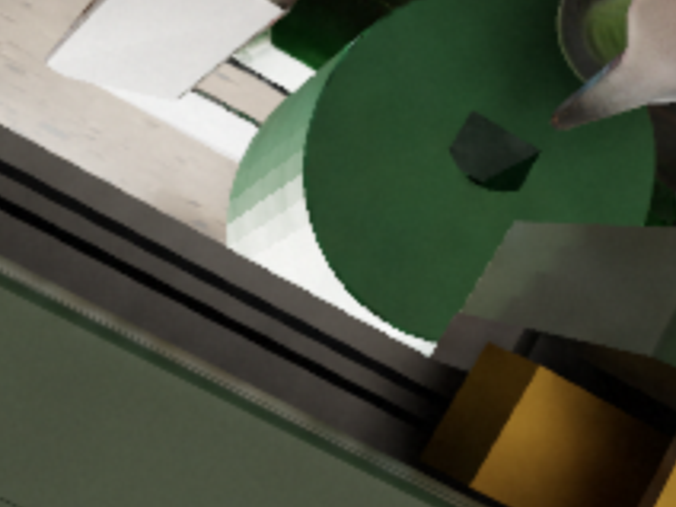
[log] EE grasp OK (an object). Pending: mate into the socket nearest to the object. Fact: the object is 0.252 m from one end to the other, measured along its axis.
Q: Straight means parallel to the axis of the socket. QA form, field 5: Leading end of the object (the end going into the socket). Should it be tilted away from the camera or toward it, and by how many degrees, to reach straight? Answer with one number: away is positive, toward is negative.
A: 1.9°

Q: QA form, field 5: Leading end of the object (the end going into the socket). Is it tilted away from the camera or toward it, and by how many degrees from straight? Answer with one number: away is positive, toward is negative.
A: -1.9°

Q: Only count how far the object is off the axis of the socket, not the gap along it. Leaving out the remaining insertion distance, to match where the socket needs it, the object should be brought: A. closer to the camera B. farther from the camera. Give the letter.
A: A

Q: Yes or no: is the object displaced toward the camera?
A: No
